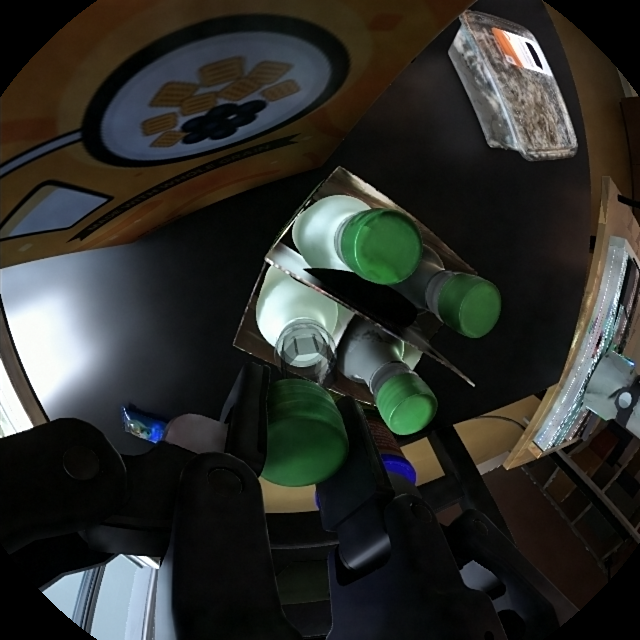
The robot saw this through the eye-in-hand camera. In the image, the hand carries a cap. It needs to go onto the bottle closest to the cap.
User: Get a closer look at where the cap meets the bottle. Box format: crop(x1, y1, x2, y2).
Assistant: crop(180, 280, 370, 470)
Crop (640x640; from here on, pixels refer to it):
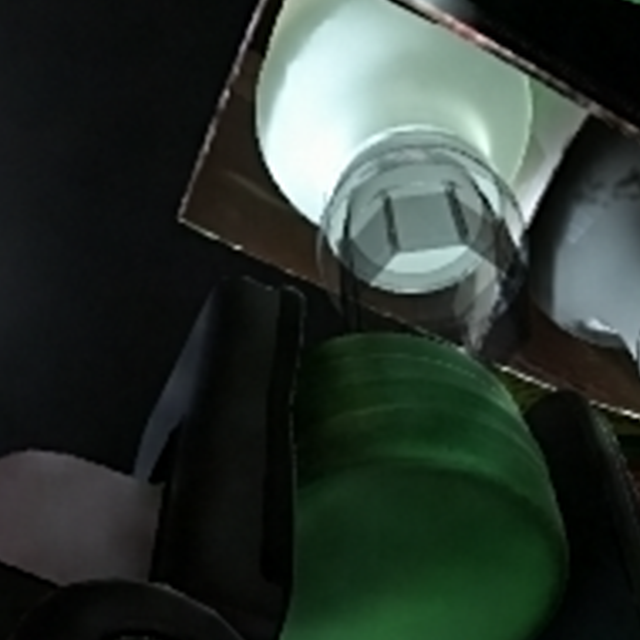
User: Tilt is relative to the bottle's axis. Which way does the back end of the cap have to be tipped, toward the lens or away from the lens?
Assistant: Away from the lens
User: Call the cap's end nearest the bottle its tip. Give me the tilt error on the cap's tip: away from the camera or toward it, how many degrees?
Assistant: Away from the camera, 4°
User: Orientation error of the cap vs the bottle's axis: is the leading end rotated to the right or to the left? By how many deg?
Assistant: Left, 3 deg
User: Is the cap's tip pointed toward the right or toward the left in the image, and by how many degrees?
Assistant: Toward the left, 3°
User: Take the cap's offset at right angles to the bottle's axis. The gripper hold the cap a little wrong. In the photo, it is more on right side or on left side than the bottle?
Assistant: Left side
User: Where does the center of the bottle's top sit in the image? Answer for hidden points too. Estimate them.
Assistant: (438, 319)
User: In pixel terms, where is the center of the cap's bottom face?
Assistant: (376, 455)
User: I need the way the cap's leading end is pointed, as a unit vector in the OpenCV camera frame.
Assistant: [-0.19, -0.27, 0.94]
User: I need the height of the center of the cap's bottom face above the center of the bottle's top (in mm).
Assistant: 21 mm
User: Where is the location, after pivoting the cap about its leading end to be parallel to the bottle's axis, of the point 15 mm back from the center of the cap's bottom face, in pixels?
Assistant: (390, 584)
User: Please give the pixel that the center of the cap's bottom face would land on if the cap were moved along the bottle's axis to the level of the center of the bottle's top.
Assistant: (364, 326)
